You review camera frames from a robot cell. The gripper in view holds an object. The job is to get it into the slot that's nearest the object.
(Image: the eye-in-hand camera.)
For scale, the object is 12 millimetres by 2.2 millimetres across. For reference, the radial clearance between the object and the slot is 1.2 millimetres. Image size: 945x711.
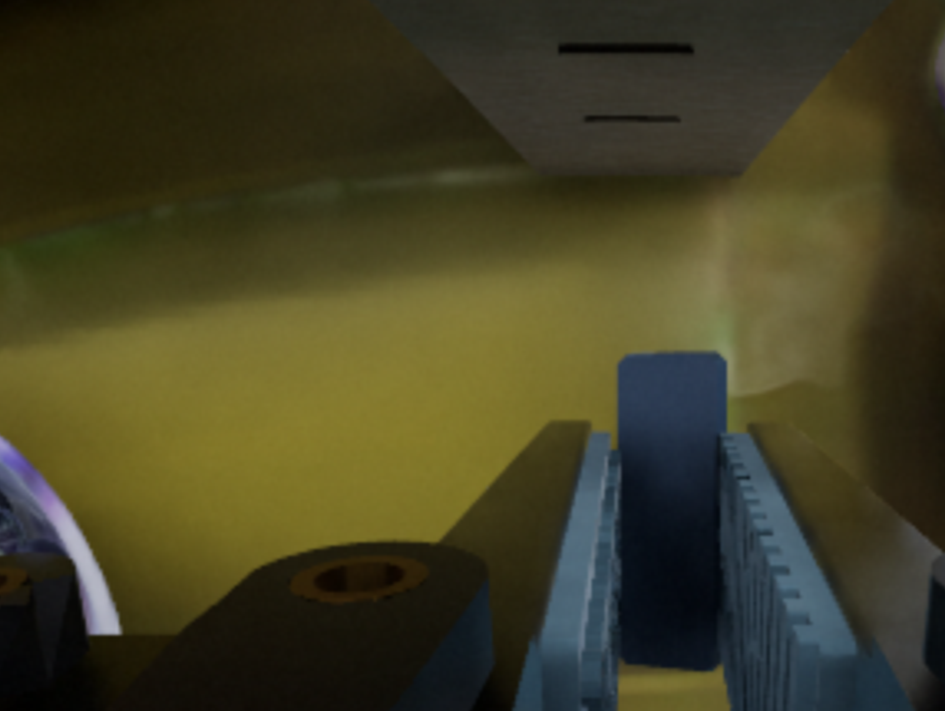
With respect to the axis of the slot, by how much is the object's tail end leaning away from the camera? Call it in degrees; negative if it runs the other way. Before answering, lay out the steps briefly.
Leading end at [669, 351]
30 mm back along its center line: [668, 630]
If it were straight, that would be at [666, 621]
The difference has a component of 10.5 px nearer to the camera
At about 2.84 px/mm, that's 10.5 / 2.84 = 3.7 mm
Its tail end leans asin(3.7 / 30) = 7° that way, so its leading end points further from the camera
Answer: -7

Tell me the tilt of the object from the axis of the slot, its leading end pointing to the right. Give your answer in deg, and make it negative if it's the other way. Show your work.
Leading end at [669, 351]
30 mm back along its center line: [668, 630]
If it were straight, that would be at [666, 621]
The difference has a component of 1.7 px to the right
At about 9.06 px/mm, that's 1.7 / 9.06 = 0.2 mm
Its tail end leans asin(0.2 / 30) = 0° that way
Answer: 0

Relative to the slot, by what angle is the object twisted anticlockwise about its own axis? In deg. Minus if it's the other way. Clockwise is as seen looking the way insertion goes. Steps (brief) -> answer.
Across its leading end, its midline runs from [619, 352] to [722, 350]
Matched to the slot, that would run from [613, 351] to [725, 351]
So it's rolled about 23° anticlockwise
Answer: 23

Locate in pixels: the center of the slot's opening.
[625, 48]

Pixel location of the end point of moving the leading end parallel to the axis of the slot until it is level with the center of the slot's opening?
[674, 49]
